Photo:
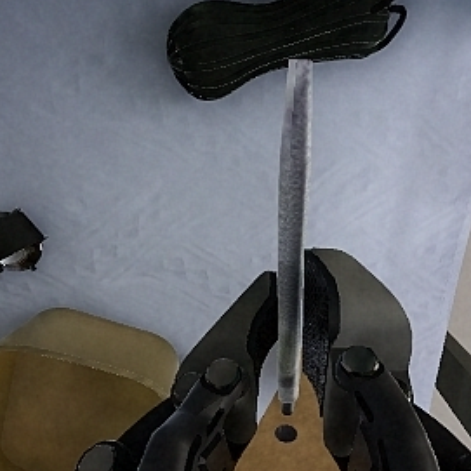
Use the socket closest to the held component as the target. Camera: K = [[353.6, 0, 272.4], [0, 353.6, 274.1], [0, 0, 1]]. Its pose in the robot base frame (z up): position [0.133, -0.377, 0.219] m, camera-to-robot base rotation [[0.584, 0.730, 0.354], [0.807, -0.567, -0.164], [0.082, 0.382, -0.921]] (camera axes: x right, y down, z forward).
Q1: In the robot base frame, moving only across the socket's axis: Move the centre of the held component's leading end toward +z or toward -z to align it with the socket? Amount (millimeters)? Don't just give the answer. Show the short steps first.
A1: Move to the right ≈ 0.2 mm, along [0.61, 0.77, 0.17]
Move further from the camera ≈ -3.8 mm, along [0.11, 0.14, -0.98]
z: 0.2 × 0.17 + -3.8 × -0.98 = 3.8 mm
Answer: 3.8 mm +z

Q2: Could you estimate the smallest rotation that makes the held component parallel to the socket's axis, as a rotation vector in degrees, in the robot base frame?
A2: [-6, -7, -3]

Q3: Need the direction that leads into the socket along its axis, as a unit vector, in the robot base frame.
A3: [0.78, -0.62, 0.00]

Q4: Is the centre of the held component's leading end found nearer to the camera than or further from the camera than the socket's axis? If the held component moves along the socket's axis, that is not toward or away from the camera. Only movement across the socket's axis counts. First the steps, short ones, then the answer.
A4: Leading end at (287, 410), socket at (286, 433)
Gap along the axis ≈ 10.7 mm
Pushed straight in, it lands at (286, 427)
Its miss has a component of 6.1 px further from the camera
Scale that way ≈ 1.63 px/mm
Offset = 6.1 / 1.63 = 3.7 mm
Answer: further

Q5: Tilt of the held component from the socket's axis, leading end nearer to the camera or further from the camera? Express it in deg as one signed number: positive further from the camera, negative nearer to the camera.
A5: +9

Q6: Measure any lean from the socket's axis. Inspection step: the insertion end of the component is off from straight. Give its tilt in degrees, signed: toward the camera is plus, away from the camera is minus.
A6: -9°

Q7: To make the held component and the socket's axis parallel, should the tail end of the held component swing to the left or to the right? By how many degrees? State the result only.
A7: 1° right

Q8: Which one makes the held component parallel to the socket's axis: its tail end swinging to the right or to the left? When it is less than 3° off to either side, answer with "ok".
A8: ok

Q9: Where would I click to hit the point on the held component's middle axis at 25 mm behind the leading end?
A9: (288, 373)

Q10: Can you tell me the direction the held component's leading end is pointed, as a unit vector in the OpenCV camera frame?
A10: [0.00, 0.85, 0.52]

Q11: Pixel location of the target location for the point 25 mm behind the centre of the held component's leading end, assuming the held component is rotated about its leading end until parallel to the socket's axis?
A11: (290, 366)

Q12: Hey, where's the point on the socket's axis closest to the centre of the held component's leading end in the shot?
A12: (287, 416)
